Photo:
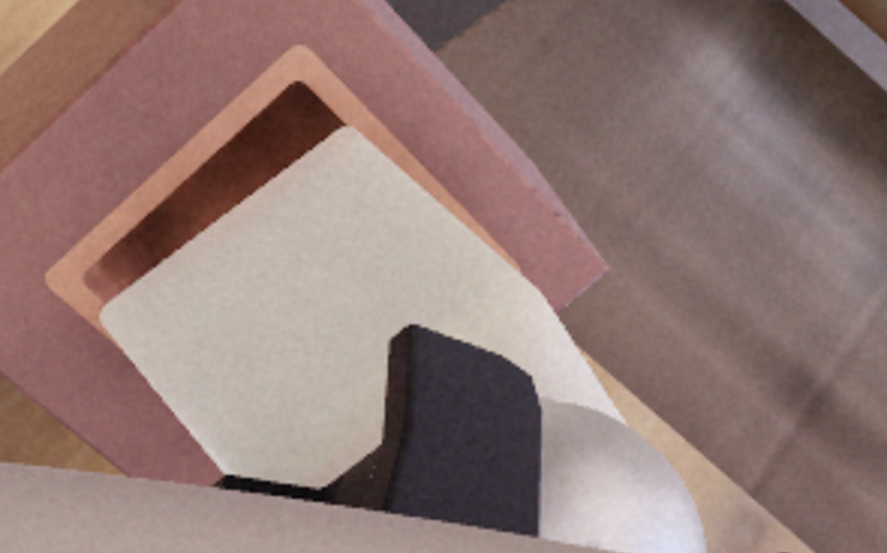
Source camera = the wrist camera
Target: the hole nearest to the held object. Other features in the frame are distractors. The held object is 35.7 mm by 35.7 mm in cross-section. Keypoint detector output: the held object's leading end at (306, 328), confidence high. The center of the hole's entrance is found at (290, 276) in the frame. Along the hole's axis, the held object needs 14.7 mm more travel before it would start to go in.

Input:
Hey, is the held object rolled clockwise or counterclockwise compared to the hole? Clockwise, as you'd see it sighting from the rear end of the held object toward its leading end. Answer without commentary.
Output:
clockwise
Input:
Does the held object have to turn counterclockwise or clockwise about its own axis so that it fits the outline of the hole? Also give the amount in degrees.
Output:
counterclockwise, 10°
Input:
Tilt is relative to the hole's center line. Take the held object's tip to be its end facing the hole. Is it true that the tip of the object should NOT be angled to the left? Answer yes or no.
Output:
yes
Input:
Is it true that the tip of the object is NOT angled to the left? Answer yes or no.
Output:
no
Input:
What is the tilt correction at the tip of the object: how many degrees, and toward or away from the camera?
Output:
6° toward the camera
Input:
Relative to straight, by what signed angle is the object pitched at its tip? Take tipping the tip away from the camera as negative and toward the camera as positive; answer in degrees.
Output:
-6°
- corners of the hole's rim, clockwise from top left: (76, 279), (297, 75), (492, 273), (283, 457)
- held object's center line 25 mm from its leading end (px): (374, 397)
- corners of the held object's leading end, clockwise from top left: (92, 309), (343, 118), (498, 346), (271, 526)
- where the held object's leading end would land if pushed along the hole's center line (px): (291, 277)
